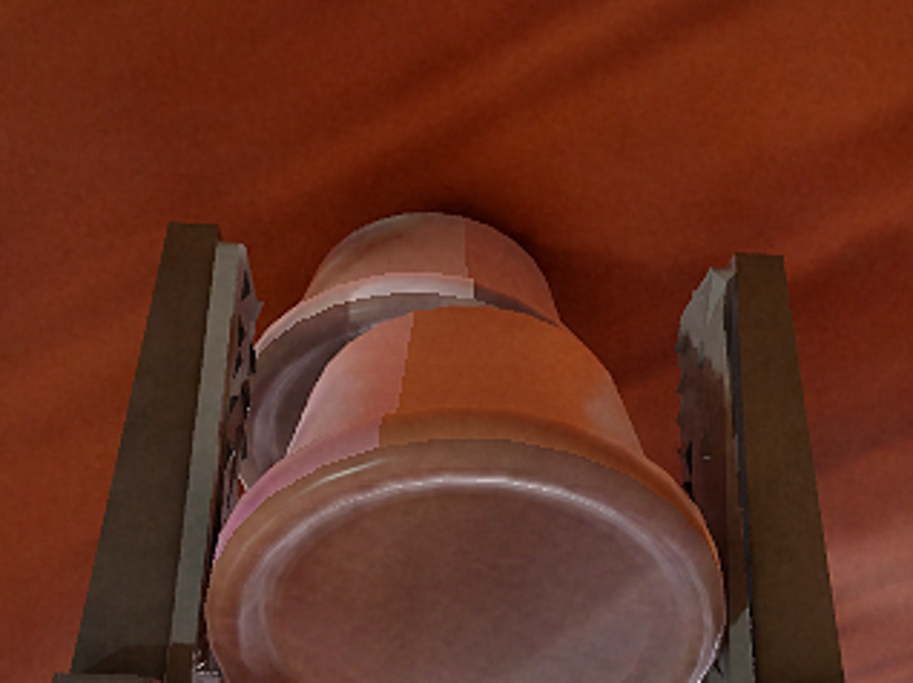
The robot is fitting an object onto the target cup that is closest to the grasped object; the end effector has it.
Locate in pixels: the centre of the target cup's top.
(420, 456)
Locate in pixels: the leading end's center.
(465, 428)
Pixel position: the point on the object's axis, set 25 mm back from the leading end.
(465, 634)
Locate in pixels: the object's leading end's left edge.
(305, 422)
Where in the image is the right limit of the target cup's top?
(614, 465)
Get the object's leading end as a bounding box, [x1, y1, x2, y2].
[307, 298, 623, 539]
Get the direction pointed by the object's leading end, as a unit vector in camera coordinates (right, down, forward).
[0.00, -0.61, 0.79]
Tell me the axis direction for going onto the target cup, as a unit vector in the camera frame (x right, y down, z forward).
[0.01, -0.62, 0.78]
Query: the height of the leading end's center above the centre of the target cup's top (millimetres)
8 mm
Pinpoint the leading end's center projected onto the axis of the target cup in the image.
(417, 510)
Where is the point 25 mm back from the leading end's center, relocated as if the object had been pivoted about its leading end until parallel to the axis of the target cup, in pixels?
(459, 637)
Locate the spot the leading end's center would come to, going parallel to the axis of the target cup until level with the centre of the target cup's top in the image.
(466, 374)
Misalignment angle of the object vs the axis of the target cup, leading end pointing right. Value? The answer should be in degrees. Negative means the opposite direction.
-1
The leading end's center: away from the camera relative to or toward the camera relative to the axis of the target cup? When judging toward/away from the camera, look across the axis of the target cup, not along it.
toward
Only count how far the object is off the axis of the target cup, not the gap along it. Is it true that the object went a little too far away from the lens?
No
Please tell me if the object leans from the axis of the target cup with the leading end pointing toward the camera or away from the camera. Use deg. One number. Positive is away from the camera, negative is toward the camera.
1
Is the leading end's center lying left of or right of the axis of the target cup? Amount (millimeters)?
right, 4 mm
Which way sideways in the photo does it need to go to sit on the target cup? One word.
left
